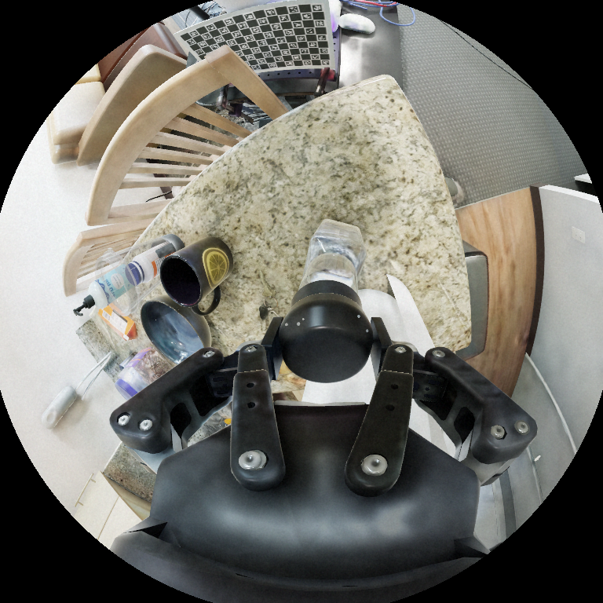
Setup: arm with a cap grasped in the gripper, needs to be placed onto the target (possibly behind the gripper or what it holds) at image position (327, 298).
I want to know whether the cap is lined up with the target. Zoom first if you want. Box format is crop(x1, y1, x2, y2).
crop(240, 220, 380, 360)
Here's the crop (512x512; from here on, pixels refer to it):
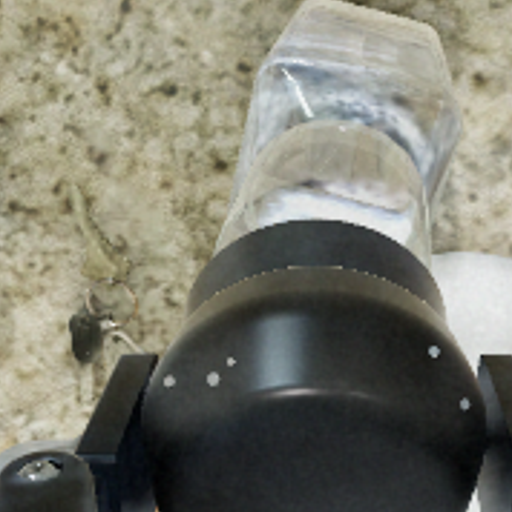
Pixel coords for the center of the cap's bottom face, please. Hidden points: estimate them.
(315, 334)
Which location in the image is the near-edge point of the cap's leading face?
(337, 218)
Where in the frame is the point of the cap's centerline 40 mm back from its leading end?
(312, 502)
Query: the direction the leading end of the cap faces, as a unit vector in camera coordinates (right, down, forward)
[0.10, -0.56, 0.82]
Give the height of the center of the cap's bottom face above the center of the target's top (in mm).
16.4 mm
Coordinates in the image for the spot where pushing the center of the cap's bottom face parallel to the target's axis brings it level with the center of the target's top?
(323, 289)
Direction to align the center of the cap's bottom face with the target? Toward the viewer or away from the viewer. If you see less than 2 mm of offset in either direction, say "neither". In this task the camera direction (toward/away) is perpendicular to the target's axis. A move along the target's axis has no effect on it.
neither
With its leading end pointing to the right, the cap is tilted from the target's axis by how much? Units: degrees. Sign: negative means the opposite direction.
-6
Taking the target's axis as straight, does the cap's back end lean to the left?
no
